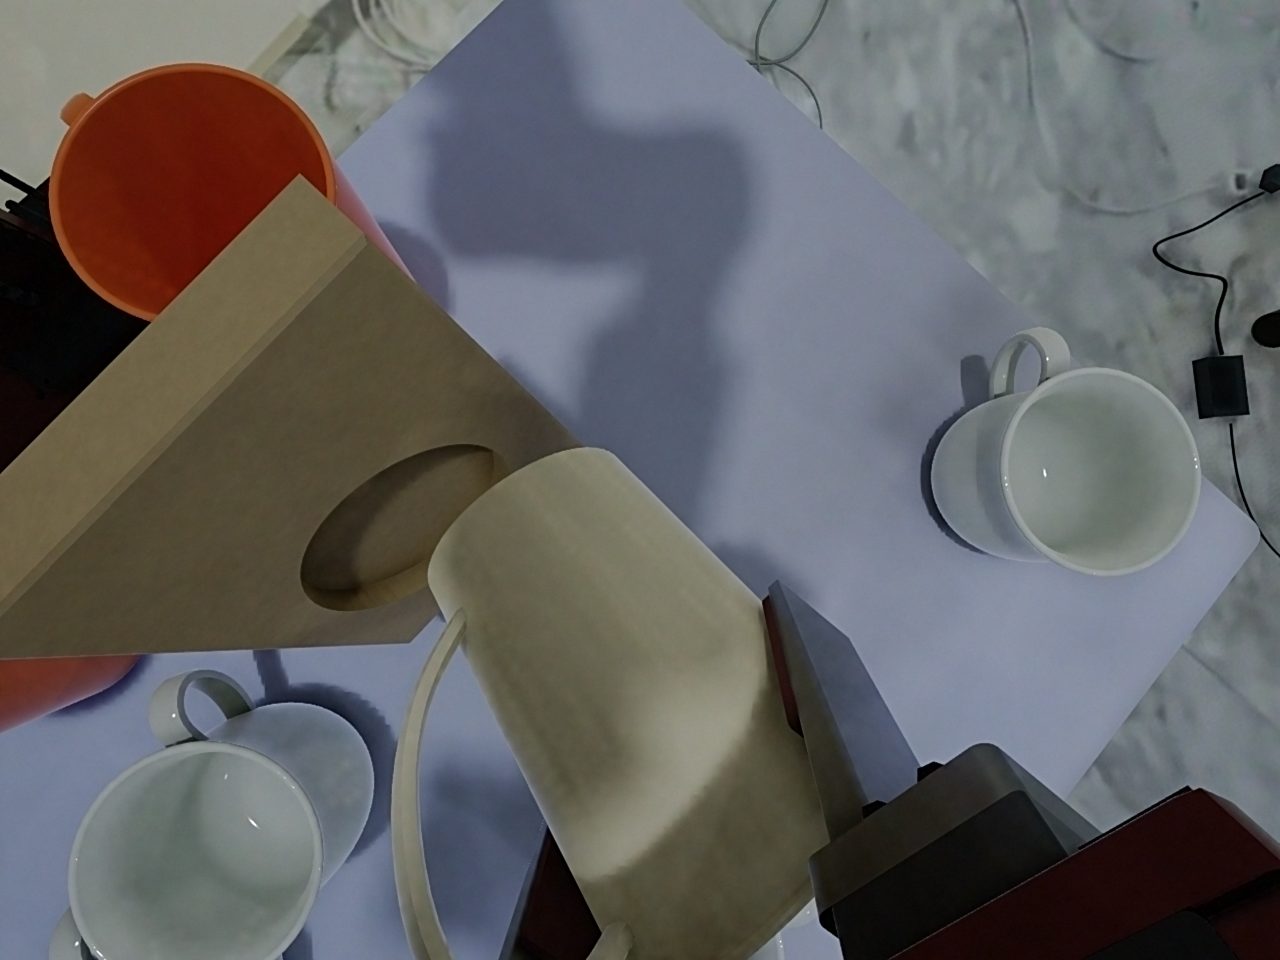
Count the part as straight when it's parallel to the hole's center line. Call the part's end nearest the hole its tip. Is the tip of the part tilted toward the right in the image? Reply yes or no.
yes
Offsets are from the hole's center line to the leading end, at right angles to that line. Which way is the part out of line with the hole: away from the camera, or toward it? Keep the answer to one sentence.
It is out of line toward the camera.
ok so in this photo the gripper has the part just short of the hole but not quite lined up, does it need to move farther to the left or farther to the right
farther to the left
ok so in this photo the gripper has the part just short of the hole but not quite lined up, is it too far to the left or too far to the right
too far to the right
